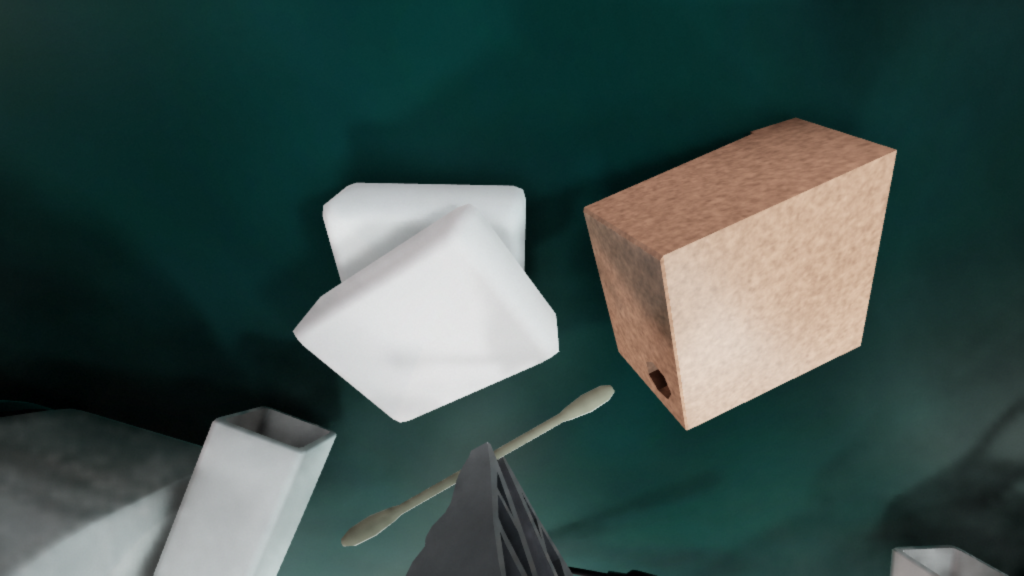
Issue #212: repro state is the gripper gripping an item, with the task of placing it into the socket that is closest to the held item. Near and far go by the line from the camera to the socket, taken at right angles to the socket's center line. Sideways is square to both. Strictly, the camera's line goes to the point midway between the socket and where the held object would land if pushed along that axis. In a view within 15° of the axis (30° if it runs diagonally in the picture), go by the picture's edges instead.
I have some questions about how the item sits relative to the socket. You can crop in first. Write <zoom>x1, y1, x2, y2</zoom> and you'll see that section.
<zoom>510, 270, 760, 520</zoom>
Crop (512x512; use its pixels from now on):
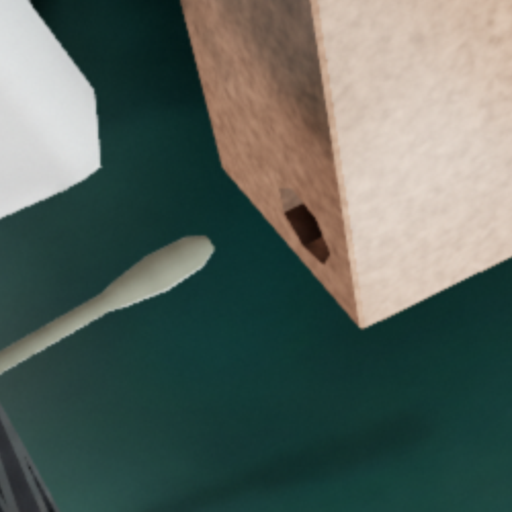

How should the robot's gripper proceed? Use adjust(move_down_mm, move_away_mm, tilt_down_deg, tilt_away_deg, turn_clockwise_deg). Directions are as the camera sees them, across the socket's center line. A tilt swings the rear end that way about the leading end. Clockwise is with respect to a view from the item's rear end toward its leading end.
adjust(2.7, 2.5, -4, -1, 0)
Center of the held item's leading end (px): x=209, y=242
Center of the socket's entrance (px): x=303, y=224
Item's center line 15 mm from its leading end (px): x=99, y=305
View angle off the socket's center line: 73°
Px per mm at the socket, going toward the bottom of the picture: 8.9
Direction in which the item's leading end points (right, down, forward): [0.88, -0.47, 0.08]
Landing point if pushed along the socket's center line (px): x=297, y=201
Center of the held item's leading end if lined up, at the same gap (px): x=217, y=265
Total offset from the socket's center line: 4 mm
